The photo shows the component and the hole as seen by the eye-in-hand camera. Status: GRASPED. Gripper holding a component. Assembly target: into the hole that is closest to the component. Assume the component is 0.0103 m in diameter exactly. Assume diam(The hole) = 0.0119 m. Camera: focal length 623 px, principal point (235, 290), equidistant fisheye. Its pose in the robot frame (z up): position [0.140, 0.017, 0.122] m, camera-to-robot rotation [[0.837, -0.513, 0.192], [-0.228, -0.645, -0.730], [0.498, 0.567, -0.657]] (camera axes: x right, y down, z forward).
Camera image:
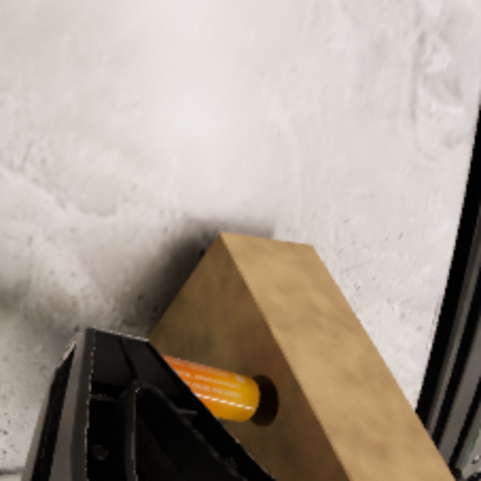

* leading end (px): (245, 399)
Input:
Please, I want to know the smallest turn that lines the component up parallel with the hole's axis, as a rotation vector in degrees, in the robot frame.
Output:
[5, 5, 10]
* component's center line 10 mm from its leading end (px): (211, 392)
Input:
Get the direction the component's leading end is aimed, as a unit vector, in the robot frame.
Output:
[0.60, -0.79, 0.12]
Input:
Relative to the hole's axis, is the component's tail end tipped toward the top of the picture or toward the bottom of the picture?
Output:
up
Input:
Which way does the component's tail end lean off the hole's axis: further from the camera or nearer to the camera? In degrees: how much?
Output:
2 deg nearer
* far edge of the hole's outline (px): (243, 402)
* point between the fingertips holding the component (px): (103, 366)
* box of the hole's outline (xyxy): [243, 374, 278, 426]
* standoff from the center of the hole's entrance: 3.1 mm
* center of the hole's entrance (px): (260, 400)
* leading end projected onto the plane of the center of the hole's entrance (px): (256, 398)
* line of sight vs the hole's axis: 48 deg
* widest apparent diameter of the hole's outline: 52 px
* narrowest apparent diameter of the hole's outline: 35 px
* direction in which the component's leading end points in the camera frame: [0.74, 0.27, 0.61]
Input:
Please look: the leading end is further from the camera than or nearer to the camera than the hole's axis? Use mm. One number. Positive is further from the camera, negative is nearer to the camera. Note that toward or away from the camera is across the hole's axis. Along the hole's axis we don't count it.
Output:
1.5
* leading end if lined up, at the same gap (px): (250, 401)
